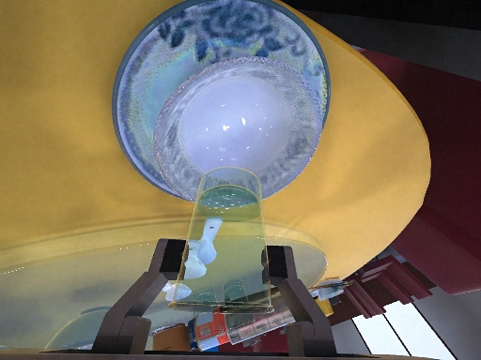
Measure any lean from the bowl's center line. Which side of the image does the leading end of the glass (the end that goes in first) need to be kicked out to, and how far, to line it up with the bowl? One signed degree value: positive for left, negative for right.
19°

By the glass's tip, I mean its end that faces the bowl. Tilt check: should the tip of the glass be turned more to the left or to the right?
left

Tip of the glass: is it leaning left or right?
Right.

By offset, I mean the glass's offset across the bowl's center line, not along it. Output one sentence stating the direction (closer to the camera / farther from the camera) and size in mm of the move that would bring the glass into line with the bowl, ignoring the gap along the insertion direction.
Move it 12.1 mm closer to the camera.

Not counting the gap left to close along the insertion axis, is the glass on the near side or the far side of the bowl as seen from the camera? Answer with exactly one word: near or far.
far

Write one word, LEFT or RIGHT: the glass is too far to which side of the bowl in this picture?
LEFT

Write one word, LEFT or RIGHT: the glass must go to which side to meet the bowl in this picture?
RIGHT

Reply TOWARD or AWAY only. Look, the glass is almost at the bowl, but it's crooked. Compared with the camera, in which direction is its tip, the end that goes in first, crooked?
TOWARD

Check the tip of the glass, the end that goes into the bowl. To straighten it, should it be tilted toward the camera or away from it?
Away from it

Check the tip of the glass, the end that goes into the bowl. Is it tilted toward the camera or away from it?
Toward the camera
